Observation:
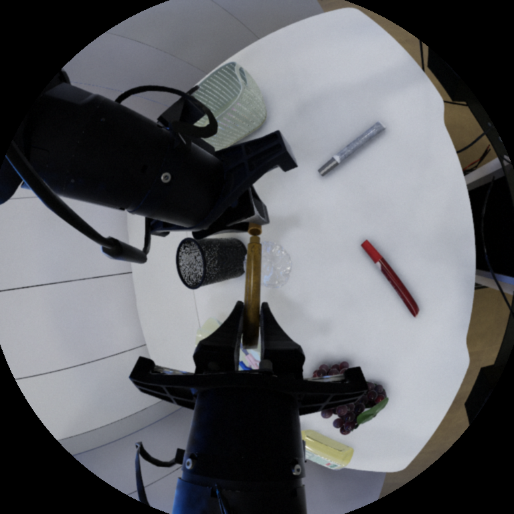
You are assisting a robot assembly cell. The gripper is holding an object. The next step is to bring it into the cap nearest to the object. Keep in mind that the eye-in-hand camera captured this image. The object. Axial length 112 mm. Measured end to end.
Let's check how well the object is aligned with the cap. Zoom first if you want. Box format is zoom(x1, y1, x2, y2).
zoom(200, 180, 300, 280)
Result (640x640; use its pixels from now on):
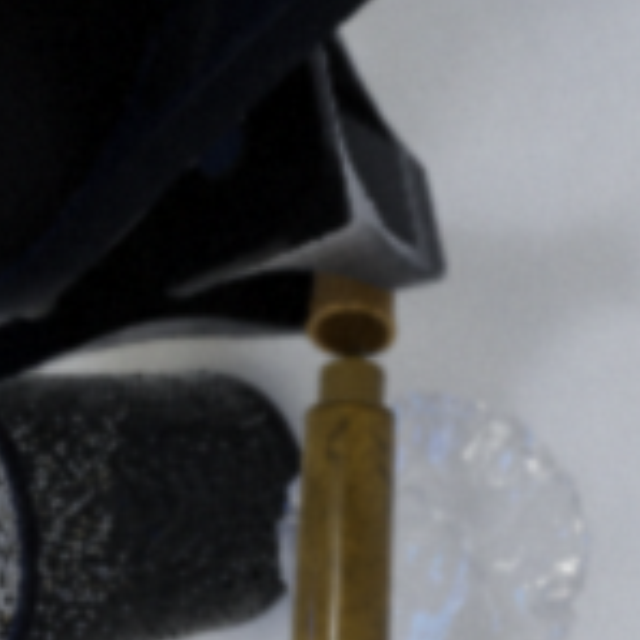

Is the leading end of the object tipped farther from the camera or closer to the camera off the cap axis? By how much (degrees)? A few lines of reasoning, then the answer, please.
If it were straight, the object would be seen about 53° from end-on
It's seen about 60° from end-on
Its back end leans 60 - 53 = 7° farther from the camera, so its leading end points closer to the camera
Answer: 7° closer

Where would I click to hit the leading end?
(354, 344)

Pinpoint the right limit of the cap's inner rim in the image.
(388, 334)

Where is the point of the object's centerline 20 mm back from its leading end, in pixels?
(348, 458)

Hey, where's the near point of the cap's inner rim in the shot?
(352, 310)

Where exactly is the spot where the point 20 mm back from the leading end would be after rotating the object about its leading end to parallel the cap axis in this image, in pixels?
(349, 450)

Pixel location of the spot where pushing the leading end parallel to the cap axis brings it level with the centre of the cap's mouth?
(354, 331)
